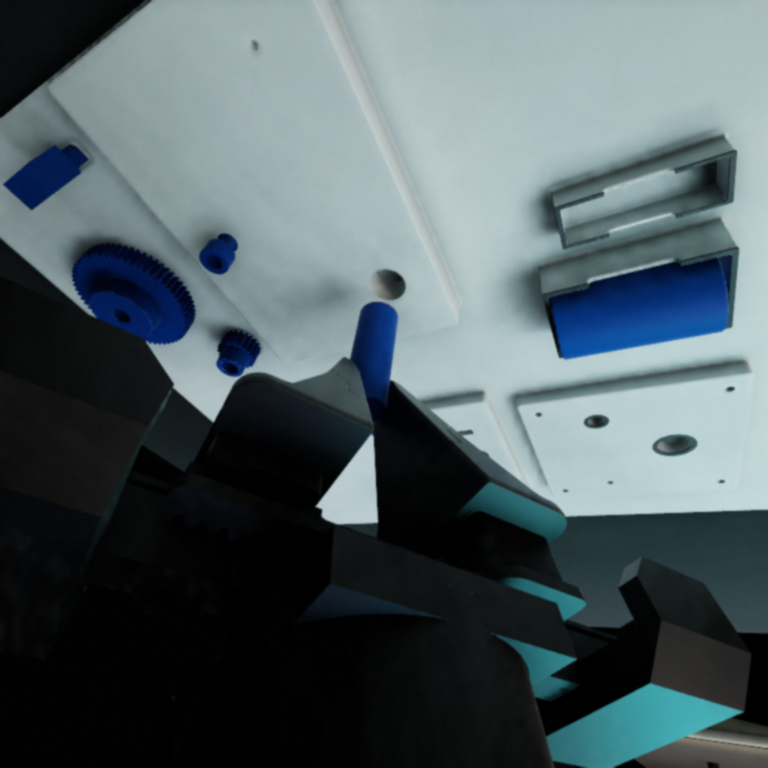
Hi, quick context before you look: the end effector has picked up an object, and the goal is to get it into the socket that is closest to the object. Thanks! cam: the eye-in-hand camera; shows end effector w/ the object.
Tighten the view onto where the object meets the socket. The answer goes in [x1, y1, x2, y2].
[290, 230, 480, 420]
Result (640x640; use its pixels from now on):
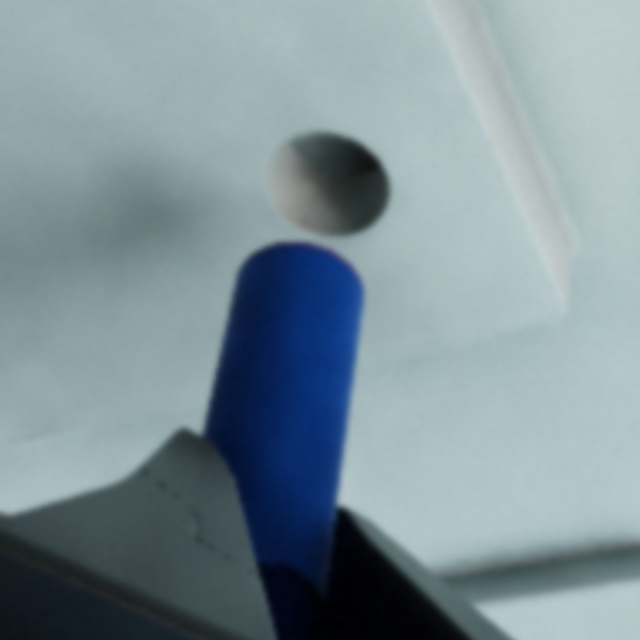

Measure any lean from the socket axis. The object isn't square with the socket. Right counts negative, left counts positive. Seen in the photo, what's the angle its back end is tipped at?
-4°

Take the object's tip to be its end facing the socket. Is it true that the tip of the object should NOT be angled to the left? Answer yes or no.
yes

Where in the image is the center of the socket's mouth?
(326, 186)

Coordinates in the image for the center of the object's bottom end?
(300, 290)

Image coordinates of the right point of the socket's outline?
(387, 203)

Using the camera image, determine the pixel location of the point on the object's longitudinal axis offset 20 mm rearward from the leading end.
(280, 404)

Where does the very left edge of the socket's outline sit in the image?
(264, 169)

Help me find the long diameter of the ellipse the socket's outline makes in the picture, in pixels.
127

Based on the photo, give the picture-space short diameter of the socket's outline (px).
101

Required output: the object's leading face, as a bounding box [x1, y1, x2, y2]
[236, 239, 364, 337]

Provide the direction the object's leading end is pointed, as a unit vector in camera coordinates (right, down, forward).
[0.11, -0.76, 0.64]

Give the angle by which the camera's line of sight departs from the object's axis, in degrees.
42

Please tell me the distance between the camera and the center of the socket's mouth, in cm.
20.6 cm

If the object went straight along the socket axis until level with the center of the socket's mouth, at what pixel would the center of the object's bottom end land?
(328, 185)

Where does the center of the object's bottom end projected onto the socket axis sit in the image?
(297, 290)
